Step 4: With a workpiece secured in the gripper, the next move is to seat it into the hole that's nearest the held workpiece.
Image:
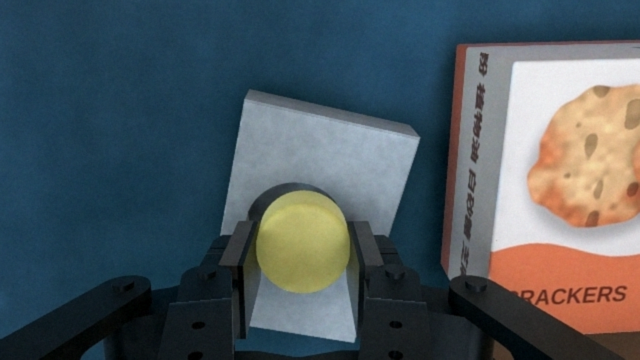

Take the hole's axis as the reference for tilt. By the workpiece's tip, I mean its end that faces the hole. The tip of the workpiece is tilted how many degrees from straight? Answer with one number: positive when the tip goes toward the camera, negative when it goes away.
-9°
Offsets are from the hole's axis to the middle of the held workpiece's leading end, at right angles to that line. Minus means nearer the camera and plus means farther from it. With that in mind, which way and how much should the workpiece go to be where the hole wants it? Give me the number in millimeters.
+0.8 mm
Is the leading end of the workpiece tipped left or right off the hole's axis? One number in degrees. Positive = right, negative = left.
1
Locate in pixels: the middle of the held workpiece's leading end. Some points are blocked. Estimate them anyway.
[303, 232]
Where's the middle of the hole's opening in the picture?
[294, 227]
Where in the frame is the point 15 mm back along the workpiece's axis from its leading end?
[303, 247]
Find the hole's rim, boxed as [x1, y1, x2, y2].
[245, 182, 343, 269]
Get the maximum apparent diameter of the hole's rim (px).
98 px
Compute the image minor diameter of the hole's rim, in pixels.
87 px
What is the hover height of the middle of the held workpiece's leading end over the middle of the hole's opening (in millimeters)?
5.6 mm
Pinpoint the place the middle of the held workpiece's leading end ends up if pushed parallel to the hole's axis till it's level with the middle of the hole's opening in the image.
[303, 225]
